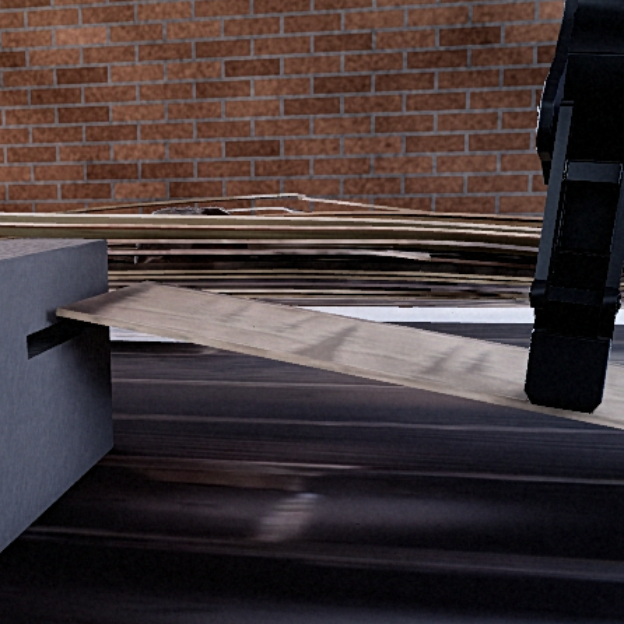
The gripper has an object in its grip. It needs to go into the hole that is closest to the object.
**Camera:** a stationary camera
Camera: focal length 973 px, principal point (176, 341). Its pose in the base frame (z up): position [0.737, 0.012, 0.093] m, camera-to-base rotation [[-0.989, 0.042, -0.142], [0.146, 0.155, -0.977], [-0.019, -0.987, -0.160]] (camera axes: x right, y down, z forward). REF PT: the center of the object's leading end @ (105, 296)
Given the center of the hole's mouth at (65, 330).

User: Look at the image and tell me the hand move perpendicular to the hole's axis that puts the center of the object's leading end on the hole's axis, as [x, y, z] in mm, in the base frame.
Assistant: [4.1, 10.6, -10.2]
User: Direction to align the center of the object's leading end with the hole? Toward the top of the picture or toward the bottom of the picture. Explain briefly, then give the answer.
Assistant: Leading end at (105, 296), hole at (65, 330)
Gap along the axis ≈ 10.9 mm
Pushed straight in, it lands at (74, 296)
Its miss has a component of 34.7 px toward the top of the picture
Scale that way ≈ 2.97 px/mm
Offset = 34.7 / 2.97 = 11.7 mm
Final answer: Down
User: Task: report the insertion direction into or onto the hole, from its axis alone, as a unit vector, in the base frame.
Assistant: [0.93, -0.36, 0.00]
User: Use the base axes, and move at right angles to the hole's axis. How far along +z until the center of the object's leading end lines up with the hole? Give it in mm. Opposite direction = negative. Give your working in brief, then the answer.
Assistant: Move toward the bottom of the picture ≈ 11.7 mm, along [0.05, 0.13, -0.99]
Move to the far side ≈ -9.9 mm, along [-0.35, -0.93, -0.14]
z: 11.7 × -0.99 + -9.9 × -0.14 = -10.2 mm
Final answer: -10.2
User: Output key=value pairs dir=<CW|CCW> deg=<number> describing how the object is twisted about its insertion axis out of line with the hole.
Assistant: dir=CCW deg=3
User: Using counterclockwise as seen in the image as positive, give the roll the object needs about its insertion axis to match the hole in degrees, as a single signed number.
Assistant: -3
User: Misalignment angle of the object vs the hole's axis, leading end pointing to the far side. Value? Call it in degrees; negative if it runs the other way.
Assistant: 10
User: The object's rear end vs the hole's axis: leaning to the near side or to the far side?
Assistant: Near side
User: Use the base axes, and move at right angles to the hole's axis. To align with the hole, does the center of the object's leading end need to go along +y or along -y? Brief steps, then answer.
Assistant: Move toward the bottom of the picture ≈ 11.7 mm, along [0.05, 0.13, -0.99]
Move to the far side ≈ -9.9 mm, along [-0.35, -0.93, -0.14]
y: 11.7 × 0.13 + -9.9 × -0.93 = 10.7 mm
Final answer: +y
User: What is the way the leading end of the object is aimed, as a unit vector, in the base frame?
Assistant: [0.84, -0.53, 0.14]
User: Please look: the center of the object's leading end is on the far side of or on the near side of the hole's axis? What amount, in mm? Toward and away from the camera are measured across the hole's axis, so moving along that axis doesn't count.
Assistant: Far side, 9.9 mm
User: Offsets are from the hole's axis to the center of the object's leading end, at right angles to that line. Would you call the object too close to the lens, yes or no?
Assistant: No
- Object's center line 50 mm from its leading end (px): (243, 321)
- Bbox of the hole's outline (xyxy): [26, 307, 96, 359]
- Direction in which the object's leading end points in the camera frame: [-0.91, -0.18, 0.38]
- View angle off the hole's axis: 71°
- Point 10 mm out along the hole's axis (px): (94, 331)
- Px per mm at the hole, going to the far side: 1.0
